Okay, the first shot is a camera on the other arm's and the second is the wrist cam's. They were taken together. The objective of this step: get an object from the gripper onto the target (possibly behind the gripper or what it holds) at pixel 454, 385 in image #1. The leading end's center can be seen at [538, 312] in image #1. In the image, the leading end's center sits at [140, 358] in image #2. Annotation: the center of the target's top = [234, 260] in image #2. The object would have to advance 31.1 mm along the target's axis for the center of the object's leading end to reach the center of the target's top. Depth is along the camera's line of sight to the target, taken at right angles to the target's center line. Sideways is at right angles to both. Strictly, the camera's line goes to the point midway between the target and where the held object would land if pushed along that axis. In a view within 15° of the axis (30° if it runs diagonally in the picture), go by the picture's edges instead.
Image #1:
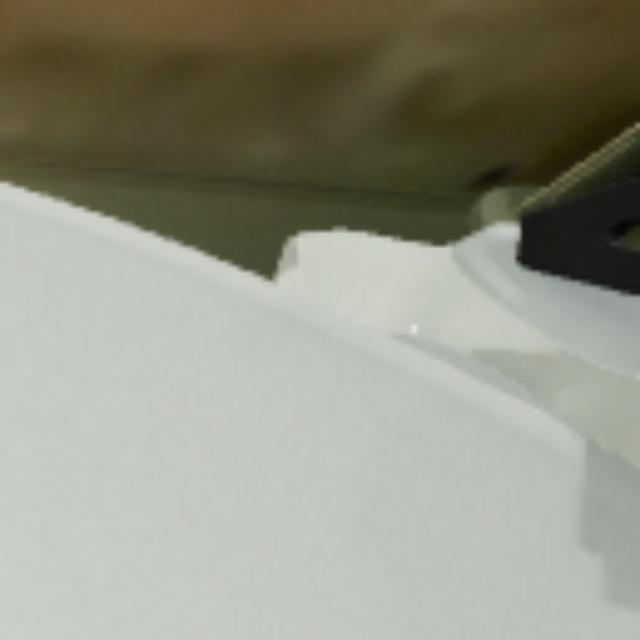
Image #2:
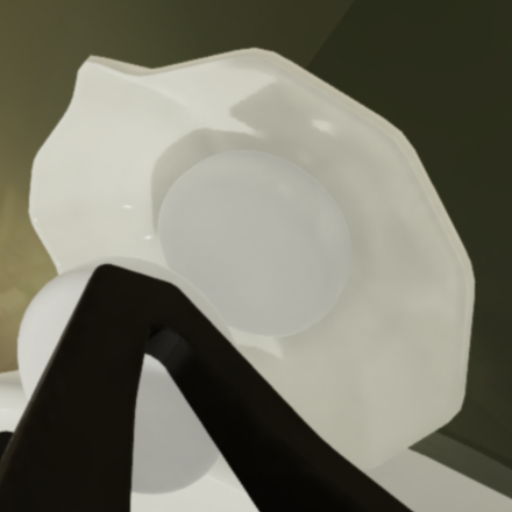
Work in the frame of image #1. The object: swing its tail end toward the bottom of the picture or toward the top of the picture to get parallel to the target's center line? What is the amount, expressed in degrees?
7 degrees up
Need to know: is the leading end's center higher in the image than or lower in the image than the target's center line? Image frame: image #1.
Higher
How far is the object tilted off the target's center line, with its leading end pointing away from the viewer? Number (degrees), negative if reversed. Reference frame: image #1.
-14
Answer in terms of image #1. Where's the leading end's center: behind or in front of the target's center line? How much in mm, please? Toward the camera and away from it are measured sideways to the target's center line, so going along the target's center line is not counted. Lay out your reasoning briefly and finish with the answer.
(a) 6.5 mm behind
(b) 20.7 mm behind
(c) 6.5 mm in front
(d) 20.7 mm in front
Image #1: leading end at [538, 312], target at [454, 385]
Image #2: leading end at [140, 358], target at [234, 260]
Let g be the gap along the axis, d the offset away from image #1's camera, and s the offset downward in image #1
s ≈ -4.1 mm
In image #1 it looks 24.3 mm out along the axis: 0.88 g + 0.47 d = 24.3
In image #2 it looks 26.5 mm out along the axis: 0.67 g - 0.62 d - 0.41 s = 26.5
Solving: g = 31.1 mm, d = -6.5 mm
Final answer: c
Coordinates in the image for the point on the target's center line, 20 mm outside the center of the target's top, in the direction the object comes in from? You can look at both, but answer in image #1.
[528, 342]
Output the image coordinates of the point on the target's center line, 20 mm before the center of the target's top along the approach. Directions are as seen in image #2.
[187, 309]
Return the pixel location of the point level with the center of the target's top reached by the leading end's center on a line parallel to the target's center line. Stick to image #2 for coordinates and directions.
[217, 278]
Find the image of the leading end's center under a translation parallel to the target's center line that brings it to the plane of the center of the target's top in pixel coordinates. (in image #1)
[424, 382]
